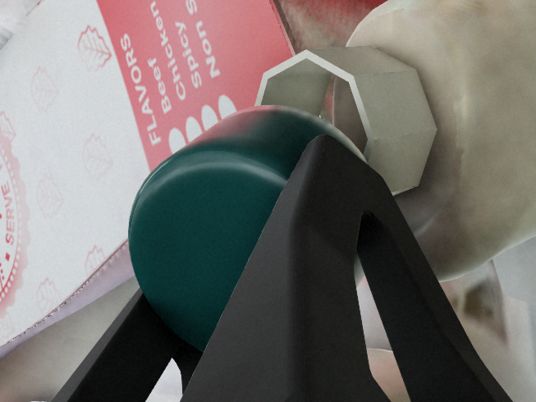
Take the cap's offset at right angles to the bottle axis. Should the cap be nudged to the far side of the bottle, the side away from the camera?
Yes
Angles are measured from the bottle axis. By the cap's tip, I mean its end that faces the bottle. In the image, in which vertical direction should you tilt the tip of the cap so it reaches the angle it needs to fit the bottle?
Down
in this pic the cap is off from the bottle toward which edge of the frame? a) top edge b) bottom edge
b
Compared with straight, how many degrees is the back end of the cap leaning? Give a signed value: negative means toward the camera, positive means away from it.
-19°
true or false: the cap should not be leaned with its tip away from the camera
true
